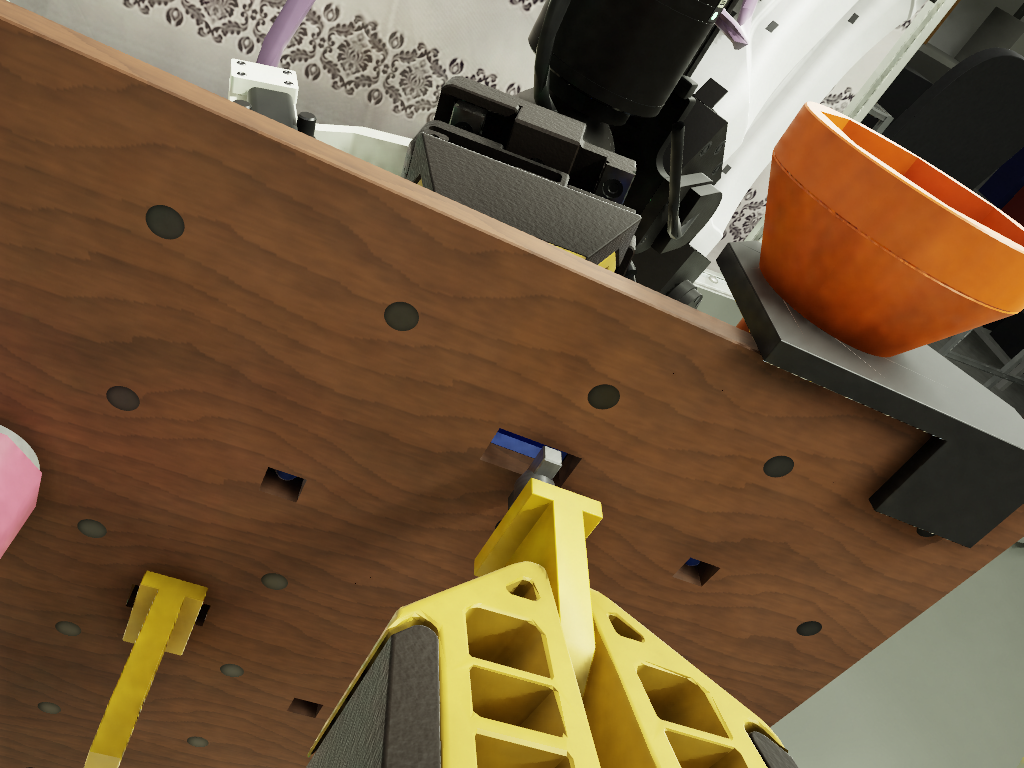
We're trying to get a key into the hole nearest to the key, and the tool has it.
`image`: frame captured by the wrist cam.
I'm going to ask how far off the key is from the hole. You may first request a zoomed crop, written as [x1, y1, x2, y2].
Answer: [410, 400, 600, 590]
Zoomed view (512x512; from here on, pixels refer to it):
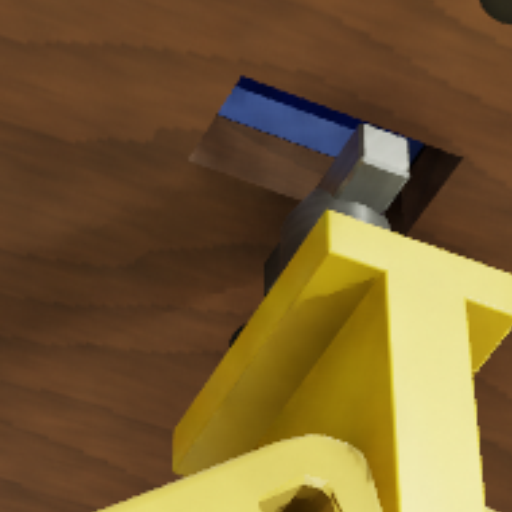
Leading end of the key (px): [334, 202]
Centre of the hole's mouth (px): [325, 158]
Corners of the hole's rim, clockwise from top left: [241, 76], [461, 158], [404, 235], [189, 158]
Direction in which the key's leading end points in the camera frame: [0.00, -0.60, 0.80]
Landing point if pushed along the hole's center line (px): [333, 185]

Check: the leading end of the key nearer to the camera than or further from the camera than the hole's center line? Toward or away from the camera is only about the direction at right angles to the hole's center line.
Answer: Further

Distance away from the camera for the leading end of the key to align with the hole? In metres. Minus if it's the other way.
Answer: -0.0027

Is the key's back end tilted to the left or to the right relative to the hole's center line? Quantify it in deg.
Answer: 0°

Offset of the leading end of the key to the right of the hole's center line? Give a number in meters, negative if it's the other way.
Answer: 0.0006
